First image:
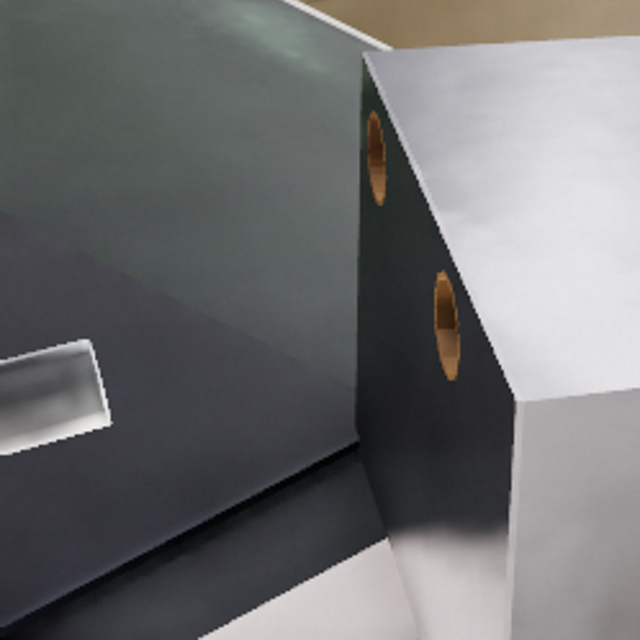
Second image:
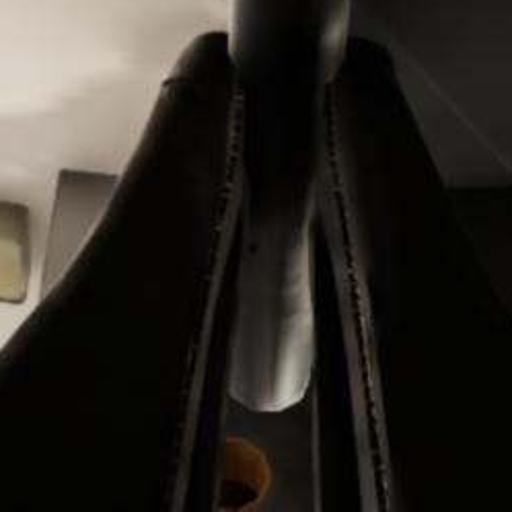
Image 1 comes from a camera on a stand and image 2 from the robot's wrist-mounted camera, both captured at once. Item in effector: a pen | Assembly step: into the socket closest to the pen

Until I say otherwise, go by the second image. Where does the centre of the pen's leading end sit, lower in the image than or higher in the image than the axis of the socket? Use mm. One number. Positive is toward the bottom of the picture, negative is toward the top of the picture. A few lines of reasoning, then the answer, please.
Leading end at [266, 377], socket at [227, 475]
Gap along the axis ≈ 35.4 mm
Pushed straight in, it lands at [258, 444]
Its miss has a component of 31.8 px toward the top of the picture
Scale that way ≈ 6.41 px/mm
Offset = 31.8 / 6.41 = 5.0 mm
So: -5.0
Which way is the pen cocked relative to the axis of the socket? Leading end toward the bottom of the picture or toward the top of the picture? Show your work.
Leading end at [266, 377]
50 mm back along its center line: [283, 108]
If it were straight, that would be at [286, 203]
The difference has a component of 100.1 px toward the top of the picture
At about 10.4 px/mm, that's 100.1 / 10.4 = 9.6 mm
Its back end leans asin(9.6 / 50) = 11° that way, so its leading end points toward the bottom of the picture
So: down
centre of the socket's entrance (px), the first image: [446, 325]
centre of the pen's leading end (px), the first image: [99, 381]
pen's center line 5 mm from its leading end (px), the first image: [50, 395]
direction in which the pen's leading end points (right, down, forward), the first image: [0.93, -0.24, 0.29]
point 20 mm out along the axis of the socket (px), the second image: [227, 444]
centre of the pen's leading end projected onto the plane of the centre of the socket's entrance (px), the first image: [436, 344]
